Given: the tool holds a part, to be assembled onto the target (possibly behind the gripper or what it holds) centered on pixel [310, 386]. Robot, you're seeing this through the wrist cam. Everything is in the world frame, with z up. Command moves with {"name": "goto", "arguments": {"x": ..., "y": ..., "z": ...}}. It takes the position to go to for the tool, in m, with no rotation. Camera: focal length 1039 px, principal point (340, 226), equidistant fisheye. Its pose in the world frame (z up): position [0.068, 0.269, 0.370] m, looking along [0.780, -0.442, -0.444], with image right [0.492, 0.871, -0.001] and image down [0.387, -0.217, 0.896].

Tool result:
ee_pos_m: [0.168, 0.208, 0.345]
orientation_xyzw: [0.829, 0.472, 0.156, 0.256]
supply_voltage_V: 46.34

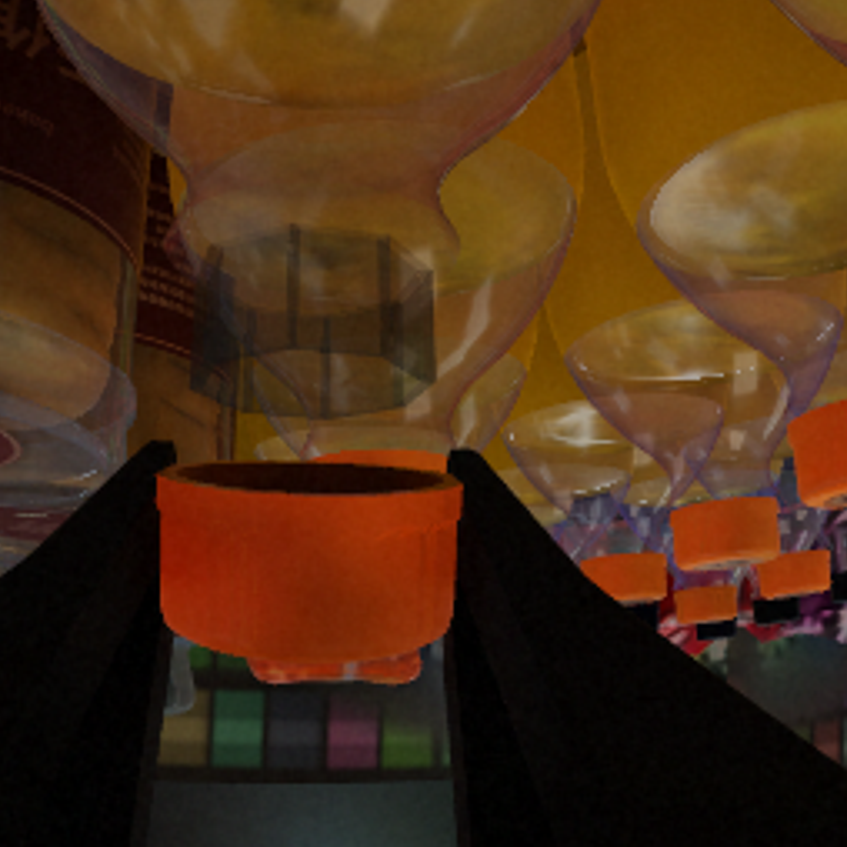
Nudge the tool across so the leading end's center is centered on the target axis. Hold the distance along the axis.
{"name": "goto", "arguments": {"x": 0.168, "y": 0.208, "z": 0.345}}
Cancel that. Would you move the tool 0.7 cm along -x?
{"name": "goto", "arguments": {"x": 0.161, "y": 0.208, "z": 0.345}}
